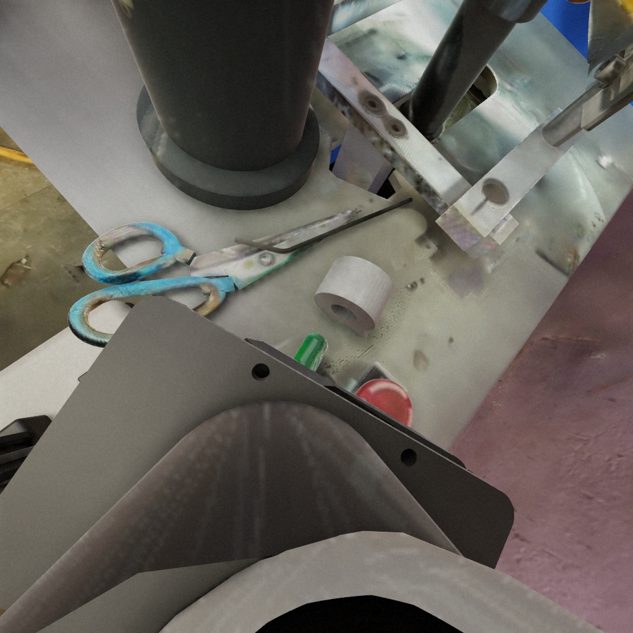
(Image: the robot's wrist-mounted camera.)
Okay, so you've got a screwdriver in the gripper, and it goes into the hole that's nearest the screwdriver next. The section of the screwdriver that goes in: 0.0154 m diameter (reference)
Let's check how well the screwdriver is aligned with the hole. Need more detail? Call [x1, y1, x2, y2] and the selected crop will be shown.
[290, 280, 400, 390]
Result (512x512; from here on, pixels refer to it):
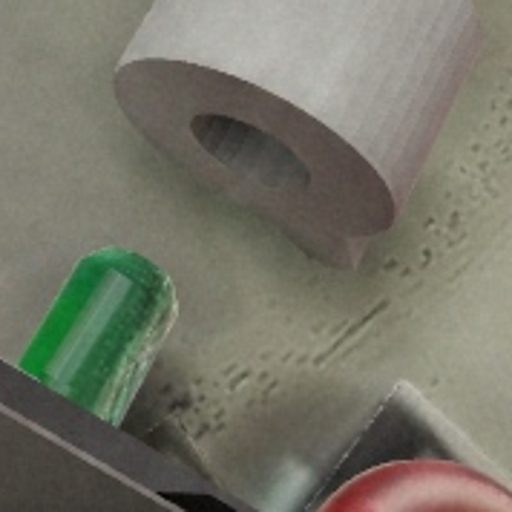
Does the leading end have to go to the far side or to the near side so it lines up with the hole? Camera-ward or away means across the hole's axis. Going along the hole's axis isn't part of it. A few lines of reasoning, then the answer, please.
Leading end at (141, 261), hole at (249, 152)
Gap along the axis ≈ 20.4 mm
Pushed straight in, it lands at (211, 137)
Its miss has a component of 5.1 px to the far side
Scale that way ≈ 2.61 px/mm
Offset = 5.1 / 2.61 = 2.0 mm
=> Near side
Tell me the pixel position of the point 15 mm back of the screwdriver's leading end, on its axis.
(87, 359)
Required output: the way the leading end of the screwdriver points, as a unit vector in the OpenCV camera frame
[0.48, -0.83, 0.30]
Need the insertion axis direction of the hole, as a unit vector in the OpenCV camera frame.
[0.48, -0.82, 0.31]
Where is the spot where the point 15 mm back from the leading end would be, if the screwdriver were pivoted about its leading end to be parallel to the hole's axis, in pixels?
(87, 359)
